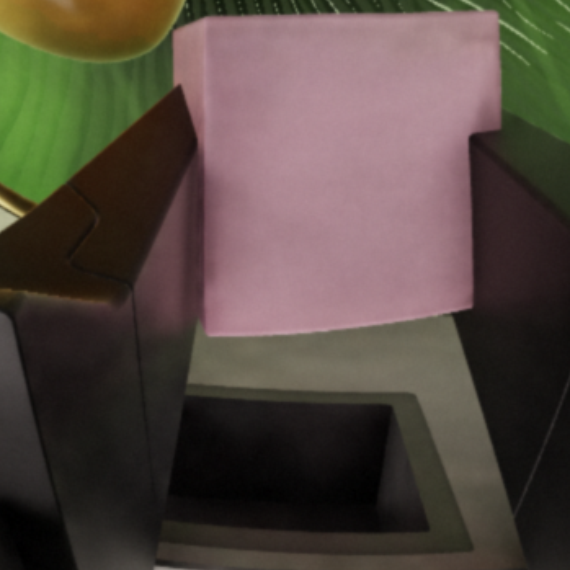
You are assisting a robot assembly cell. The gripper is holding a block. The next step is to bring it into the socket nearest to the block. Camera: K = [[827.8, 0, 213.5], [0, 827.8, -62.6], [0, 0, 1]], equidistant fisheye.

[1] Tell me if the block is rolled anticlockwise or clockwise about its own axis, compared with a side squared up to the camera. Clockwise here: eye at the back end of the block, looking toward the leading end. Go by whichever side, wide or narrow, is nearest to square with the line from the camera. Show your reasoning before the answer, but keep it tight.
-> Across its leading end, its midline runs from x=188, y=296 to x=442, y=275
Square to the camera, that would run from x=189, y=288 to x=450, y=283
So it's rolled about 14° anticlockwise
Final answer: Anticlockwise
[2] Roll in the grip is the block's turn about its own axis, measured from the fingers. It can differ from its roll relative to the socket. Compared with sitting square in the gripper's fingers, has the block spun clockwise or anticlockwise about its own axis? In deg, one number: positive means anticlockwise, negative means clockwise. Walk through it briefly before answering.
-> Across its leading end, its midline runs from x=188, y=296 to x=442, y=275
Square in the fingers, that would run from x=188, y=291 to x=447, y=280
So it's rolled about 8° anticlockwise
Final answer: 8
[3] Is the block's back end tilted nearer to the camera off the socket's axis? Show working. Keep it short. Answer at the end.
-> If it were straight, the block would be seen about 72° from end-on
It's seen about 74° from end-on
Its back end leans 74 - 72 = 2° further from the camera, so its leading end points nearer to the camera
Final answer: No
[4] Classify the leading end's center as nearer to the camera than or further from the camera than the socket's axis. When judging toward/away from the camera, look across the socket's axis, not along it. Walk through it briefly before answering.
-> Leading end at x=319, y=288, socket at x=278, y=456
Gap along the axis ≈ 23.7 mm
Pushed straight in, it lands at x=301, y=449
Its miss has a component of 8.7 px further from the camera
Scale that way ≈ 3.51 px/mm
Offset = 8.7 / 3.51 = 2.5 mm
Final answer: Further
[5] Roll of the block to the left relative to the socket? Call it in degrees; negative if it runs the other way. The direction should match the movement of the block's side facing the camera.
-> -11
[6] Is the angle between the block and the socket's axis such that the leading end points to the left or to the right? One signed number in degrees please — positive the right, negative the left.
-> 6
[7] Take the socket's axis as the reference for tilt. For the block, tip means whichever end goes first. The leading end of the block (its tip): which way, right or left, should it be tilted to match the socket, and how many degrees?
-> Left, 6°
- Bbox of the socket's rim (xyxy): [122, 389, 432, 533]
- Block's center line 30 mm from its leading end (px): x=317, y=53
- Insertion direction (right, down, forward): [-0.08, 0.99, -0.10]
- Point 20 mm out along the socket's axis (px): x=294, y=320
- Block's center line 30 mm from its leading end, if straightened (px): x=340, y=54
